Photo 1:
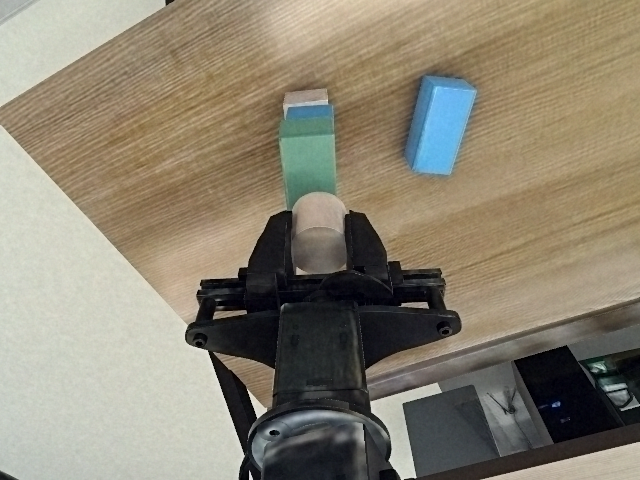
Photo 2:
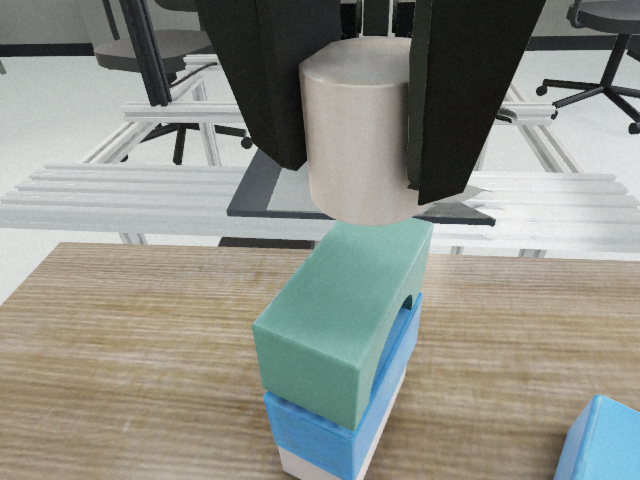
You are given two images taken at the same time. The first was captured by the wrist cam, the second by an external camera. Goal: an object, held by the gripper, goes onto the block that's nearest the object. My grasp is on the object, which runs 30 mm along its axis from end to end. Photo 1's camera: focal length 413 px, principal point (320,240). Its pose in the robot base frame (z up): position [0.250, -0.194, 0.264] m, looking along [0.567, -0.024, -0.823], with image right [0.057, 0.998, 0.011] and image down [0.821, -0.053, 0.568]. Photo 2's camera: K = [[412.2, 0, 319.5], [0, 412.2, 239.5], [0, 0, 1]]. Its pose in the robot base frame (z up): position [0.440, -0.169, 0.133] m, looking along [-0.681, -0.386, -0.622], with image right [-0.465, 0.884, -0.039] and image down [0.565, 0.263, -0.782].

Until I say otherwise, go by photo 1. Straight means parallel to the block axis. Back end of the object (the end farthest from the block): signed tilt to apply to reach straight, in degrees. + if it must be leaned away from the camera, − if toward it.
-3°

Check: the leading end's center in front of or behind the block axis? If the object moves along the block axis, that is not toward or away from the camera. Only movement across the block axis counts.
behind

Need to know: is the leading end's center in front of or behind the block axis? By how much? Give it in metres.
0.001 m behind
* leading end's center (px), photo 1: (319,215)
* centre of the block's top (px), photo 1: (310,187)
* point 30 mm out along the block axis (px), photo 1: (310,214)
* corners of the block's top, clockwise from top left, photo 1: (278,137), (334,133), (338,231), (289,233)
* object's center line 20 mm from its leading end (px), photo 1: (319,238)
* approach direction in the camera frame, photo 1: [-0.01, -0.57, 0.82]
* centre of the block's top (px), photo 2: (354,266)
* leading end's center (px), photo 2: (370,189)
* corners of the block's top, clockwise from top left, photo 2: (350,200), (435,221), (359,369), (249,323)
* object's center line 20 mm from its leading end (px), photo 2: (371,108)
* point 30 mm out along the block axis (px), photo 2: (355,174)
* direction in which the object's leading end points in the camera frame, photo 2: [0.06, 0.75, 0.65]
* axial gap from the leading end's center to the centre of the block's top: 0.028 m
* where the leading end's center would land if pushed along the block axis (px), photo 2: (366,274)
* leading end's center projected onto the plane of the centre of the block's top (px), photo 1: (318,189)
